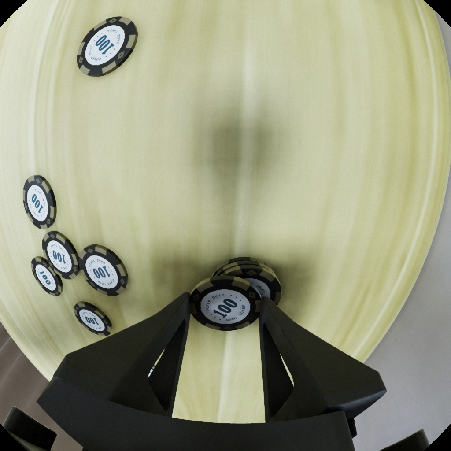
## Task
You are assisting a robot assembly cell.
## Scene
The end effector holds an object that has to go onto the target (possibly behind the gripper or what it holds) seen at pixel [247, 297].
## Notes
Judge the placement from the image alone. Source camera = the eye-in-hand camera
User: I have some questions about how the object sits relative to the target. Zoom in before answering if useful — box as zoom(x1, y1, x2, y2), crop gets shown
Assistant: zoom(140, 210, 320, 390)
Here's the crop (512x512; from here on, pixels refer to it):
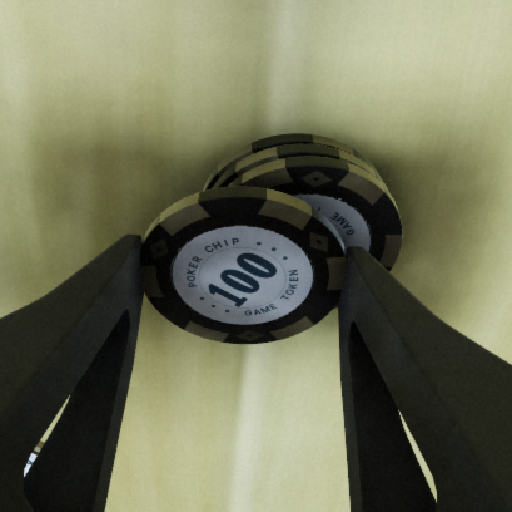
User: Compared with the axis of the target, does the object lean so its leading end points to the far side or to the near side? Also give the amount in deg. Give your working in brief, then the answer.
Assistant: If it were straight, the object would be seen about 43° from end-on
It's seen about 44° from end-on
Its back end leans 44 - 43 = 1° to the far side, so its leading end points to the near side
=> near side, 1 deg
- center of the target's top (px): (304, 247)
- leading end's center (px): (242, 268)
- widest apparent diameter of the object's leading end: 206 px
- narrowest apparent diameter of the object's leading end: 147 px
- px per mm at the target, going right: 5.0
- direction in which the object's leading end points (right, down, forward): [0.03, -0.37, 0.93]
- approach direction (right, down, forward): [0.03, -0.36, 0.93]
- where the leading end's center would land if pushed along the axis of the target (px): (243, 251)
